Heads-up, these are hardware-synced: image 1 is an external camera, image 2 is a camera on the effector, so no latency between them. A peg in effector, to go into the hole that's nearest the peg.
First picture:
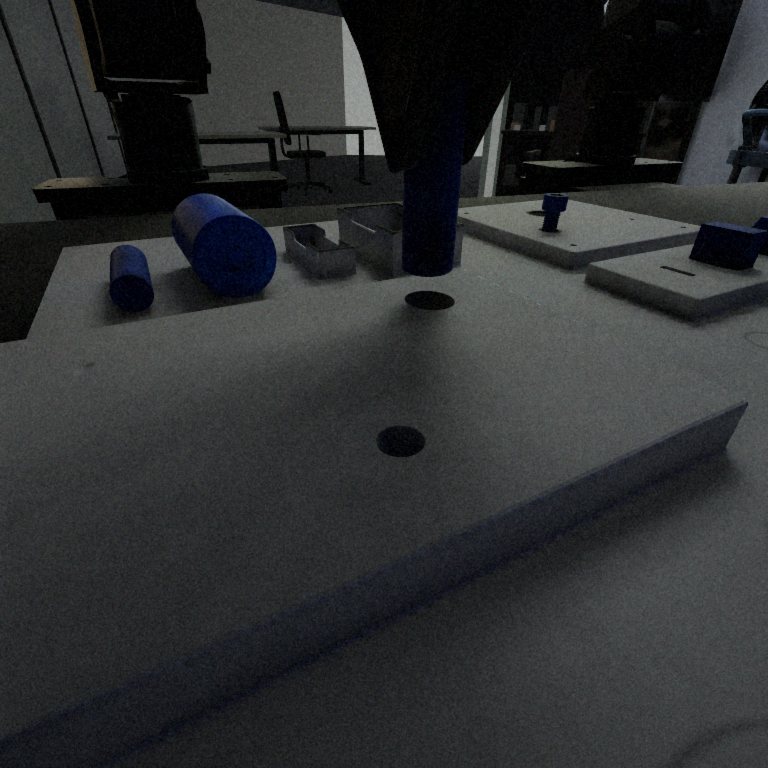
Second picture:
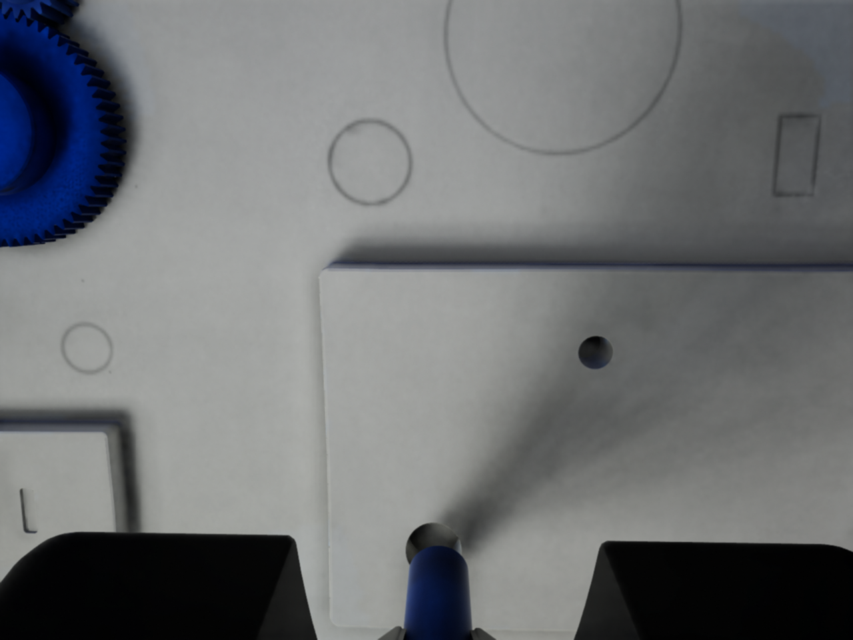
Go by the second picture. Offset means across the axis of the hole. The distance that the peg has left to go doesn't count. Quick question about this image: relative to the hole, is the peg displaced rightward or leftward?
It's displaced rightward.
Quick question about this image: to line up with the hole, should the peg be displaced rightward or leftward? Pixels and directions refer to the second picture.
It should be displaced leftward.
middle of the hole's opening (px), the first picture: x=430, y=299
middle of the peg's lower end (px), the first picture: x=426, y=269
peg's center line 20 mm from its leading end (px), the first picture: x=430, y=200
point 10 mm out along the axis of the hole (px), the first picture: x=432, y=269
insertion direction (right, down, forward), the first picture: [0.00, 0.85, 0.53]
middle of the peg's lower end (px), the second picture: x=438, y=571
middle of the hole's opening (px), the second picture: x=432, y=551
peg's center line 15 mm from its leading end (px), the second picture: x=438, y=604
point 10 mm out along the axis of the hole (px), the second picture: x=431, y=570
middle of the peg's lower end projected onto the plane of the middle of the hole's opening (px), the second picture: x=439, y=551
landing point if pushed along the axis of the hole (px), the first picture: x=425, y=300
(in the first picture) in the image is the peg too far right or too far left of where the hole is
too far left
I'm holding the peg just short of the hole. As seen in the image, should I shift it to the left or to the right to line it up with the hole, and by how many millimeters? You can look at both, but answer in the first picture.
To the right, 1.6 mm
